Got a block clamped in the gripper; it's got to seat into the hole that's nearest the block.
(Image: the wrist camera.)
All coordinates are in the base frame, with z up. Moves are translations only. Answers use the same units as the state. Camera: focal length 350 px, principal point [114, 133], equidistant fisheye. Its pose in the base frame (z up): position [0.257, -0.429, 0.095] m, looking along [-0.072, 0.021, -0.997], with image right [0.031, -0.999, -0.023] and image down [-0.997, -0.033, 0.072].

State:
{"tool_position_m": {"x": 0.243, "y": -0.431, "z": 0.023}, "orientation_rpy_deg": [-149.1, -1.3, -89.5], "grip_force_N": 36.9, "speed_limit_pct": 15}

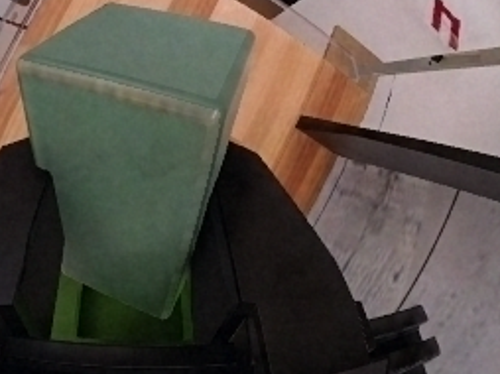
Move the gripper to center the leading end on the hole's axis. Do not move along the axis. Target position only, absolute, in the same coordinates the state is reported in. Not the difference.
{"x": 0.243, "y": -0.431, "z": 0.023}
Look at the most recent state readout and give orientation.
[-149.1, -1.3, -89.5]
